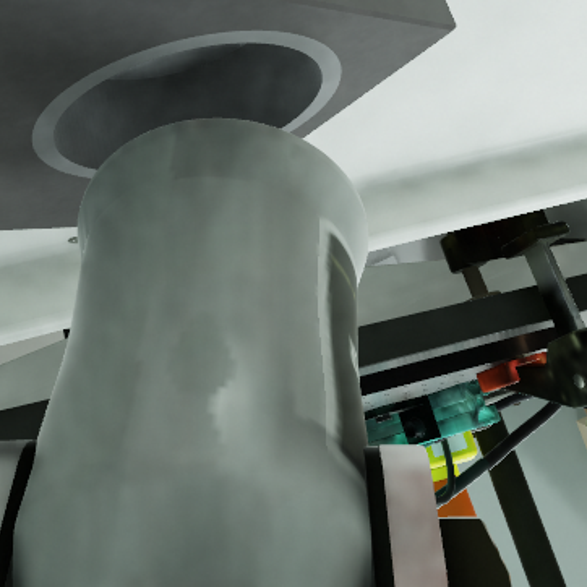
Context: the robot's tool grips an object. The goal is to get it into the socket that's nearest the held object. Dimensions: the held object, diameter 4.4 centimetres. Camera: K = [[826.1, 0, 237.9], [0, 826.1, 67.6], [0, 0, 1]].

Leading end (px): (223, 231)
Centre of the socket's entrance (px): (191, 115)
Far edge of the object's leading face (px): (228, 329)
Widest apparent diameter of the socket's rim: 277 px
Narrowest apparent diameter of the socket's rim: 111 px
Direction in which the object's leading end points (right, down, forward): [0.04, -0.53, 0.85]
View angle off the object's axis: 43°
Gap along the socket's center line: 20.6 mm
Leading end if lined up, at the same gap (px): (222, 232)
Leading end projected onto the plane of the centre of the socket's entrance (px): (192, 113)
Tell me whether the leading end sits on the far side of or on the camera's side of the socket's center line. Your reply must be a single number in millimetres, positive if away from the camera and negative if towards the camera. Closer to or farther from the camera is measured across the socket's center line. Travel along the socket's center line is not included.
-0.7
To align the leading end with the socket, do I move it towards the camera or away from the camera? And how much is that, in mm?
Away, 0.7 mm
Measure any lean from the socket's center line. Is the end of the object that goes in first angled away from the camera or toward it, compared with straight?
away
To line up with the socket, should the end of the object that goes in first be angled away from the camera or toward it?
toward
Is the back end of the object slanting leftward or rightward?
It slants leftward.
